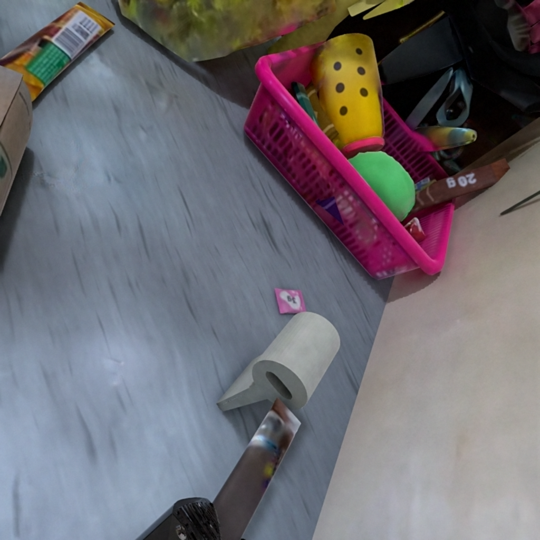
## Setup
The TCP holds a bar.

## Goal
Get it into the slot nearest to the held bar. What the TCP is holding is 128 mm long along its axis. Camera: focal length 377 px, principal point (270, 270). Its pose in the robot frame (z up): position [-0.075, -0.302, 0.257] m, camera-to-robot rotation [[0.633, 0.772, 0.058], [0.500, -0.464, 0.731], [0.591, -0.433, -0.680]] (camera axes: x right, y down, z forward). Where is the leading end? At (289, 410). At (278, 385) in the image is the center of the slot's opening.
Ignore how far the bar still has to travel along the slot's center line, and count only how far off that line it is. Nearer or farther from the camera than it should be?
farther
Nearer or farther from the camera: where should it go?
nearer
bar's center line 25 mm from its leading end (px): (270, 443)
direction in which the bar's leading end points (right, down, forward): [0.47, -0.48, 0.74]
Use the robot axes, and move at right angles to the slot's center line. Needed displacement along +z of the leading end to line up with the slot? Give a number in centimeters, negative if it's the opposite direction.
0.34
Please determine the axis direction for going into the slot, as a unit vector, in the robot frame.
[0.00, 1.00, 0.00]
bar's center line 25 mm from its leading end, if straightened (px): (268, 442)
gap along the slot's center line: 0.32 cm
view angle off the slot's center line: 55 degrees
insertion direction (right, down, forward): [0.50, -0.46, 0.73]
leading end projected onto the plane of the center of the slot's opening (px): (291, 406)
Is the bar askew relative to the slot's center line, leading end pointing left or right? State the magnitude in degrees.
2 degrees left
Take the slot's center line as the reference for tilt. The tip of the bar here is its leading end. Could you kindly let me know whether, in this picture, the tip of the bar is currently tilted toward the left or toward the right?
The tip is tilted toward the left.
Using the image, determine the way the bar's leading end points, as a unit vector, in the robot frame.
[-0.03, 1.00, -0.02]
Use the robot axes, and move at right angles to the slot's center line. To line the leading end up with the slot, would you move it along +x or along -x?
-x
